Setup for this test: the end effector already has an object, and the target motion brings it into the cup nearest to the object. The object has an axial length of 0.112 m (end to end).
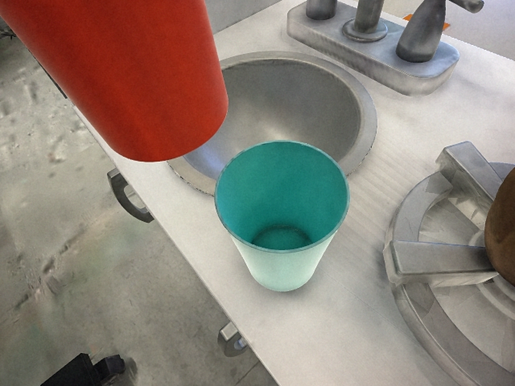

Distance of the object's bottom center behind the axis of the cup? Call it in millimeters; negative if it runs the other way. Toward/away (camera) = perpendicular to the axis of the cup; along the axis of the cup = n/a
9
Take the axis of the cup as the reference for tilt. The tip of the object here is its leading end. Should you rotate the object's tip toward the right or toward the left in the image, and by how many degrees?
Toward the left, 2.4°
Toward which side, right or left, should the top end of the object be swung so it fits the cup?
right
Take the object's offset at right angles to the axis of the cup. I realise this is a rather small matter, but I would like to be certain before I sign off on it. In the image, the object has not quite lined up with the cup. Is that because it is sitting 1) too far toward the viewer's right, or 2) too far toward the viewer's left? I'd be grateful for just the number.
2
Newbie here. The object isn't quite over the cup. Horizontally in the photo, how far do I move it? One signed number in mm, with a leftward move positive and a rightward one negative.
-29 mm
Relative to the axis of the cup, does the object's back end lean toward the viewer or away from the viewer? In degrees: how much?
1.1° toward
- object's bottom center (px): (168, 115)
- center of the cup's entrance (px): (280, 189)
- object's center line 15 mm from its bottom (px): (143, 66)
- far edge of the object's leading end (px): (165, 77)
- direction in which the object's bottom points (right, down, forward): [0.11, 0.52, 0.85]
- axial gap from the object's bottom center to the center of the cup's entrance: 34 mm
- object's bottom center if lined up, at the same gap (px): (280, 115)
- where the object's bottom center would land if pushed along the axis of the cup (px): (198, 186)
